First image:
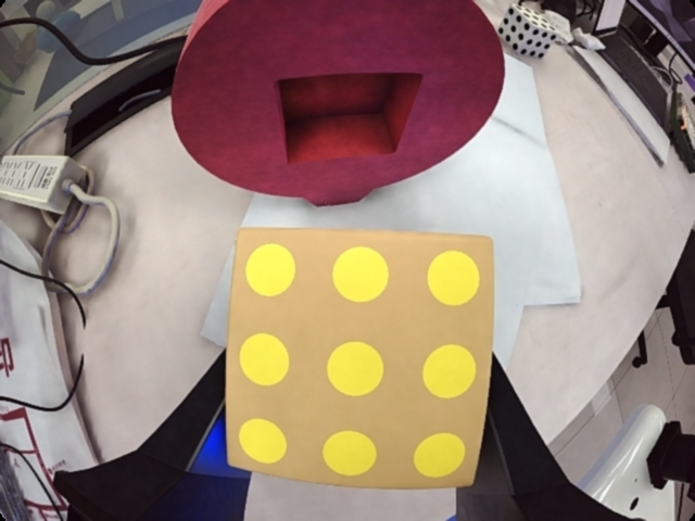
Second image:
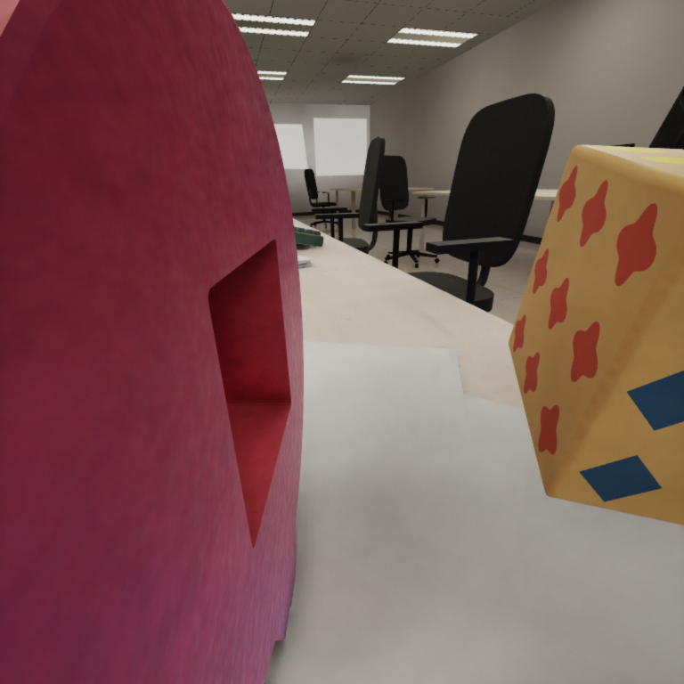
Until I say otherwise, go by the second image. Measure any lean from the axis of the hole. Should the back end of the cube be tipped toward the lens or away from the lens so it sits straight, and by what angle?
Away from the lens, 9.6°

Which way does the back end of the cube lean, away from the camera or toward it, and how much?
Toward the camera, 9.6 degrees.

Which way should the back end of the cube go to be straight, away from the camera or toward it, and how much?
Away from the camera, 9.6 degrees.

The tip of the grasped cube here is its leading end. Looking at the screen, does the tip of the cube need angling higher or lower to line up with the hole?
Lower

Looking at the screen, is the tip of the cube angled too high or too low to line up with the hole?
Too high

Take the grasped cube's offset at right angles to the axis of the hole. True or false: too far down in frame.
False

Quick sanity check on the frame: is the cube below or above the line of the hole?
Above

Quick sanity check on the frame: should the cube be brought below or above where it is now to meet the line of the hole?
Below

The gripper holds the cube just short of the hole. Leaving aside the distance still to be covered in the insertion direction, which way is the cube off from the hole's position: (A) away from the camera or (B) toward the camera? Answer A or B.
B

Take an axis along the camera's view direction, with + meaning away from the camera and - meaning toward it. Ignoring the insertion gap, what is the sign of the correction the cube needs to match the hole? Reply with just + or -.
+
